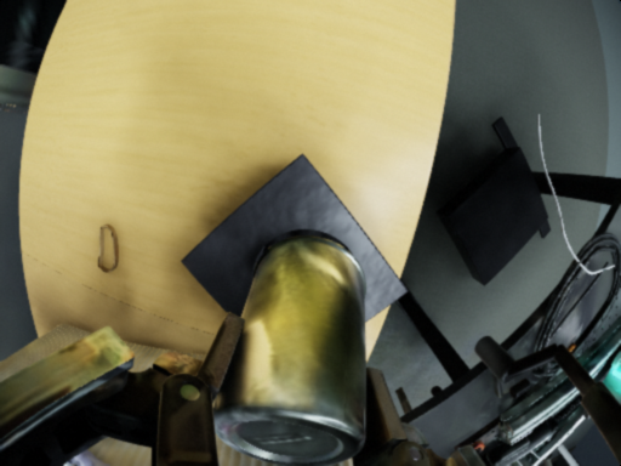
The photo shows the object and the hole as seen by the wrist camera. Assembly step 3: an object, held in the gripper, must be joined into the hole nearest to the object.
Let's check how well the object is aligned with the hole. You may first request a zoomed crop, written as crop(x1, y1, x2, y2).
crop(150, 106, 510, 466)
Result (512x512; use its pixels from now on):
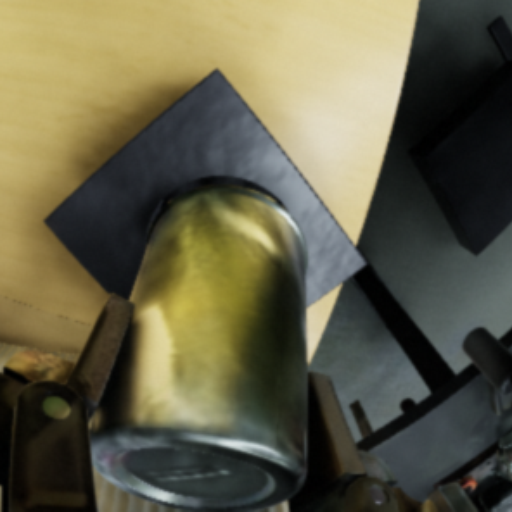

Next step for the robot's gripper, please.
Tilt the object's rear end 4 degrees to the right and 10 degrees toward the viewer, pivoting on its leading end. Shift the object 1.5 mm to the left. Then slide it straight in.
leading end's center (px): (226, 259)
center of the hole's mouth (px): (222, 252)
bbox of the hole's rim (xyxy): [145, 175, 299, 318]
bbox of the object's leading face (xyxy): [147, 185, 307, 318]
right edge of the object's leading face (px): (308, 262)
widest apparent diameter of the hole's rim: 155 px
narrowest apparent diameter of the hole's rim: 141 px
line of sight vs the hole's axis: 23 degrees
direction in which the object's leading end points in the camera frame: [0.07, -0.38, 0.92]
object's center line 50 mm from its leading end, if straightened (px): (226, 330)
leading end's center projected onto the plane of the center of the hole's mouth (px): (226, 251)
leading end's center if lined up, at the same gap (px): (222, 260)
